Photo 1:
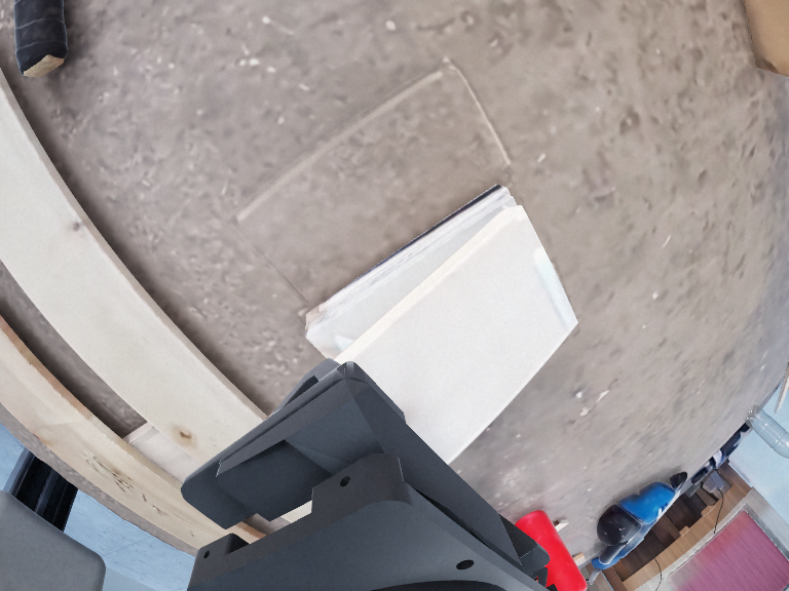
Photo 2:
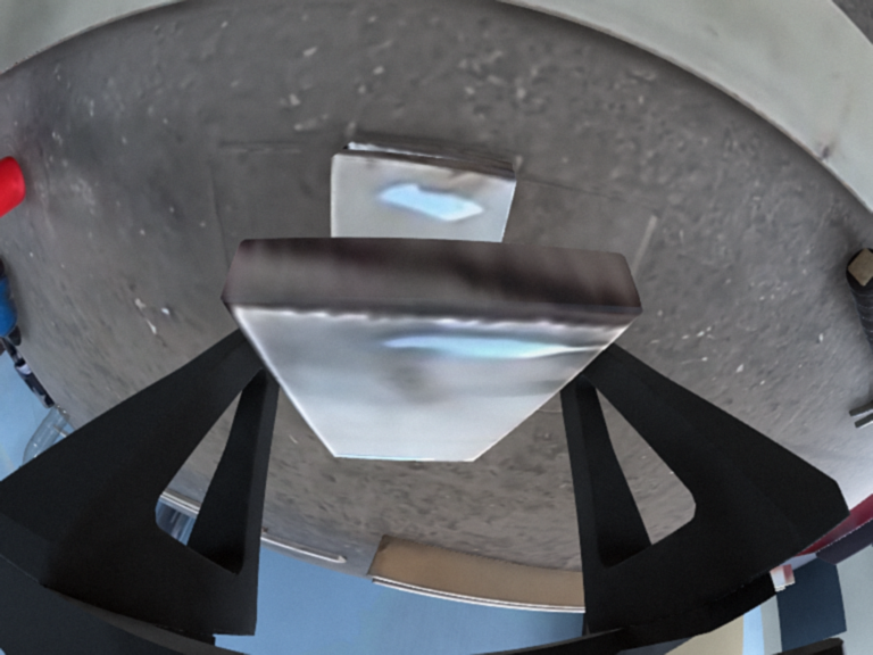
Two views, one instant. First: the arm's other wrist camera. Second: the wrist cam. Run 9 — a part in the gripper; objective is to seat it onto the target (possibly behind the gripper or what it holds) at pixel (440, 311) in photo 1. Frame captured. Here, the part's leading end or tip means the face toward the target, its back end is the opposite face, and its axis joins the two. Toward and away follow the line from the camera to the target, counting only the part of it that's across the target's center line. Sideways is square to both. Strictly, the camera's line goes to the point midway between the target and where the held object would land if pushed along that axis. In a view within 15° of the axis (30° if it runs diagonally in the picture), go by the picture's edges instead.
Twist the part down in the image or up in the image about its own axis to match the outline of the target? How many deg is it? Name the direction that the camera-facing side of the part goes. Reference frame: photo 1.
1° down
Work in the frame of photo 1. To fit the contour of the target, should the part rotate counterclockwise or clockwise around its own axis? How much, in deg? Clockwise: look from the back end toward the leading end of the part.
1° counterclockwise
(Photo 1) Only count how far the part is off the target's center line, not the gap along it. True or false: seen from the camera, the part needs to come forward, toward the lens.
False
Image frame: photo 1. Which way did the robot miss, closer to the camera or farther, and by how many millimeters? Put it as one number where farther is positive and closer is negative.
-15.1 mm
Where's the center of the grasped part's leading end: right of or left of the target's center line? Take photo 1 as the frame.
left
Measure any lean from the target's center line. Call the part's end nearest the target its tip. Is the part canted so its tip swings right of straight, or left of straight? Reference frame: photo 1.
Left
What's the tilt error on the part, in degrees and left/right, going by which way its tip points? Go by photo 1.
18° left
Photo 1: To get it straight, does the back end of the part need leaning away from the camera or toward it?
Away from the camera
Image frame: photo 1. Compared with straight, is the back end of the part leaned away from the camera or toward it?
Toward the camera
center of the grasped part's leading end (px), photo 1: (439, 364)
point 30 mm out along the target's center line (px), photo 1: (458, 335)
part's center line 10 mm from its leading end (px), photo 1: (449, 369)
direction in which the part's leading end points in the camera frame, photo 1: [-0.37, -0.08, 0.92]
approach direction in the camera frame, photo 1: [-0.24, -0.42, 0.87]
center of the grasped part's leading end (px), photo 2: (412, 386)
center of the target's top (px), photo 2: (403, 311)
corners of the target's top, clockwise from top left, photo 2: (326, 151), (517, 181), (454, 414), (338, 388)
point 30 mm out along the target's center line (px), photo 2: (388, 352)
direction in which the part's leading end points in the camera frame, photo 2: [-0.01, -0.87, 0.49]
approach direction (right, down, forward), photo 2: [0.15, -0.65, 0.74]
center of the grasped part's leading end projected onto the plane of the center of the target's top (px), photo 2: (437, 290)
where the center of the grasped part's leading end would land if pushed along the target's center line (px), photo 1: (406, 309)
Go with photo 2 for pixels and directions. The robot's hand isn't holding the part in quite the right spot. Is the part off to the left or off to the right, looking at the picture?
It's off to the right.
